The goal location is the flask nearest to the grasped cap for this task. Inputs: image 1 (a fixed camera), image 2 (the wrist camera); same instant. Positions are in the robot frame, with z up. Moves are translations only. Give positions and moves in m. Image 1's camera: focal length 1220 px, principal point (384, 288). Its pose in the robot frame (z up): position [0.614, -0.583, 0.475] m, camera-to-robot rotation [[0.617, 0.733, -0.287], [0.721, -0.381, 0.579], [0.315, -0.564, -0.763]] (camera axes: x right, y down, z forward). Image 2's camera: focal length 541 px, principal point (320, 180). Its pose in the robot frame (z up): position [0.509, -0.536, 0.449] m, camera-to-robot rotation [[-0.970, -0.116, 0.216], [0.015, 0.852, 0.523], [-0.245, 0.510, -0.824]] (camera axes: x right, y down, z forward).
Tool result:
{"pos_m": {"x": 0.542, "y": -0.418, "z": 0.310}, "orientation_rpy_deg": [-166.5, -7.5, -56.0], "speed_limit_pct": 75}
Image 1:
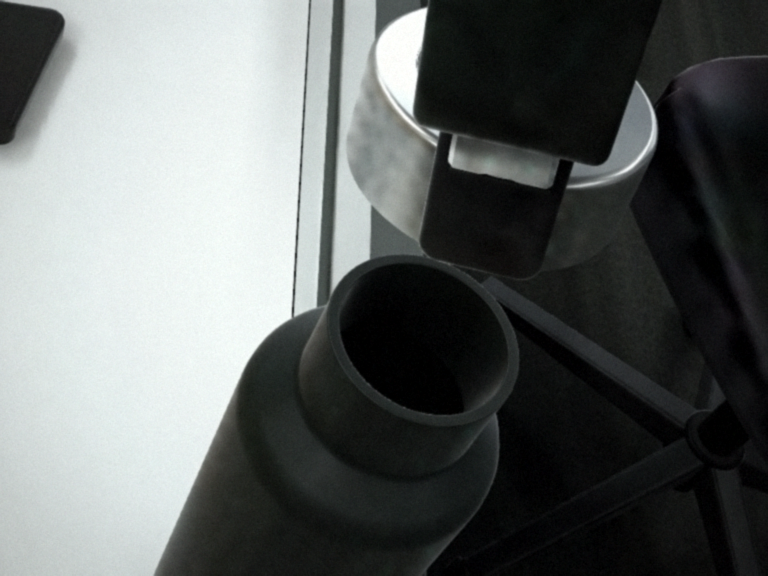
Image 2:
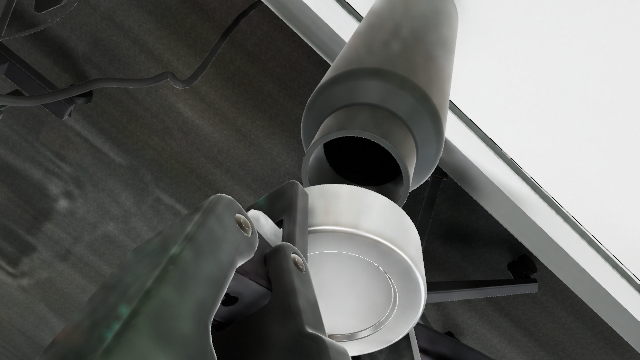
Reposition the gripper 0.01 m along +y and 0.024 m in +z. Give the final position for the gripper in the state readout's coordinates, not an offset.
{"x": 0.542, "y": -0.408, "z": 0.334}
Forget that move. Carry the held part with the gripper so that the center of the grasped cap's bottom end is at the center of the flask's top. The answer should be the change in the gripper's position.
{"x": 0.005, "y": 0.007, "z": -0.058}
